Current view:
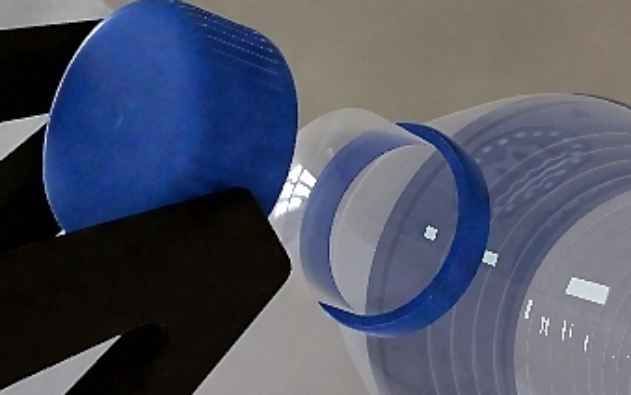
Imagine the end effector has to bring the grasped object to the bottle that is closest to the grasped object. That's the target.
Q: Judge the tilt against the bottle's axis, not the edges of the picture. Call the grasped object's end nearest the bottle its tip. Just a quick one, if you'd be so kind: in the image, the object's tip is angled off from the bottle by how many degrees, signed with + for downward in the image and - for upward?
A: -3.4°

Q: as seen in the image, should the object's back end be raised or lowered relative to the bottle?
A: it should be raised.

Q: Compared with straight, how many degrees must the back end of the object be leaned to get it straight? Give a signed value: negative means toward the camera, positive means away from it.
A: -1.9°
